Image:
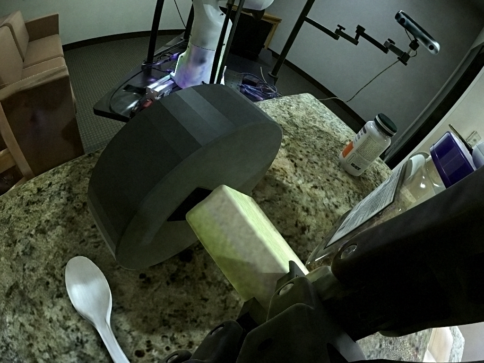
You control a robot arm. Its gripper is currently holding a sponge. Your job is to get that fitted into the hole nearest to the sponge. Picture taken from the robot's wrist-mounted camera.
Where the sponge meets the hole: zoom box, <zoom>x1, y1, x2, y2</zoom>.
<zoom>140, 90, 380, 330</zoom>
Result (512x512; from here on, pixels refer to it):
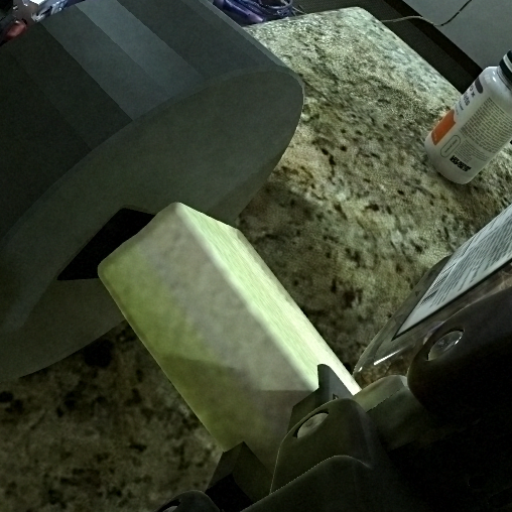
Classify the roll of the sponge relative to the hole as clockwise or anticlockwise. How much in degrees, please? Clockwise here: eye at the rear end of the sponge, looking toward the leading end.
Clockwise, 1.6°
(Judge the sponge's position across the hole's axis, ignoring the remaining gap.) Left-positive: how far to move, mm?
7.9 mm
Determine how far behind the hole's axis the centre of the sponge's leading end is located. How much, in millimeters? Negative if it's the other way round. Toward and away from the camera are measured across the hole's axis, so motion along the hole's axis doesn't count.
-7.6
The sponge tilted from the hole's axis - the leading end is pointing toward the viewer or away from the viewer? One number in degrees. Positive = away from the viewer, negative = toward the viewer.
-1.0
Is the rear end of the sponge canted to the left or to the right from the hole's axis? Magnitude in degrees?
Left, 6.4°
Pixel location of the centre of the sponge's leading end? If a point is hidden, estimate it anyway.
(181, 241)
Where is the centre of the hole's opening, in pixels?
(148, 248)
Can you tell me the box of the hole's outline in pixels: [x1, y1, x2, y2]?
[52, 207, 208, 281]
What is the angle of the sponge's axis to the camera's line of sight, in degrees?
77.3°
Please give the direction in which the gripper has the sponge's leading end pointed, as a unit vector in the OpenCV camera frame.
[-0.59, -0.77, 0.25]
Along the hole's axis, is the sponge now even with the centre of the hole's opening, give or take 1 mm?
No
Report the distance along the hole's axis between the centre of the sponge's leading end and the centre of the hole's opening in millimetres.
6.6 mm
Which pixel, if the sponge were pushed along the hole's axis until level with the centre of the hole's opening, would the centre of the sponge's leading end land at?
(165, 223)
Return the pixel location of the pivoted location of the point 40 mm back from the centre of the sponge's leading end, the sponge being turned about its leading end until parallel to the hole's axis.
(290, 357)
